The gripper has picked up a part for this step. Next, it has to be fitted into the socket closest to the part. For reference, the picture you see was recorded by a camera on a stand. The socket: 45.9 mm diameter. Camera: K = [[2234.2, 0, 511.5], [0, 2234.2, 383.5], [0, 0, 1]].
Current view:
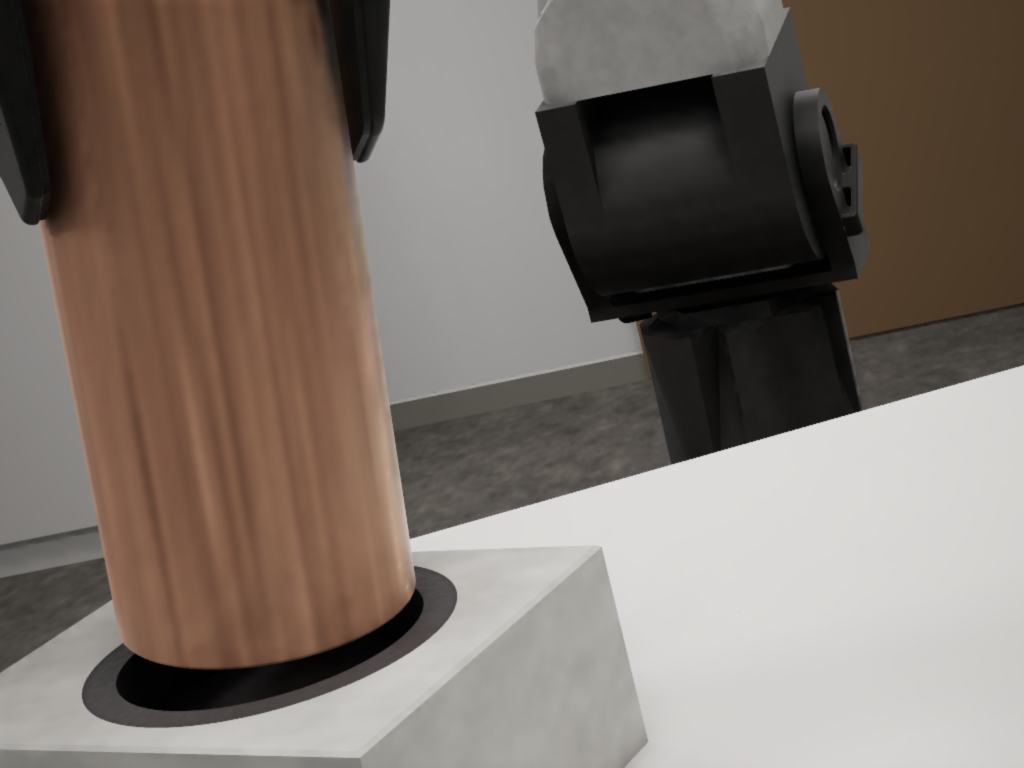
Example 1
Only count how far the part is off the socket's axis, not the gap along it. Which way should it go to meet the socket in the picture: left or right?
Left
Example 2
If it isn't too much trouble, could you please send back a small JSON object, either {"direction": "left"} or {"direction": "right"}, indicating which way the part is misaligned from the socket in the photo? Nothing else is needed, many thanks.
{"direction": "right"}
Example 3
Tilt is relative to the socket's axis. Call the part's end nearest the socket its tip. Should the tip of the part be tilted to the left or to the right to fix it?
The tip should be tilted to the right.
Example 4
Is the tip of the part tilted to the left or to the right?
The tip is tilted to the left.
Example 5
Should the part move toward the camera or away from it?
toward
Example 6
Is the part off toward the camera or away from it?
away
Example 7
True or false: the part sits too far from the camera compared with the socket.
True
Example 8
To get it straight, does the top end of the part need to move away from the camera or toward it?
Away
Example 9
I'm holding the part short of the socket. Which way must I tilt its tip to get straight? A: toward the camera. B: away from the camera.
A
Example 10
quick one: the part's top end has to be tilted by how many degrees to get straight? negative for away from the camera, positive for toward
-4°
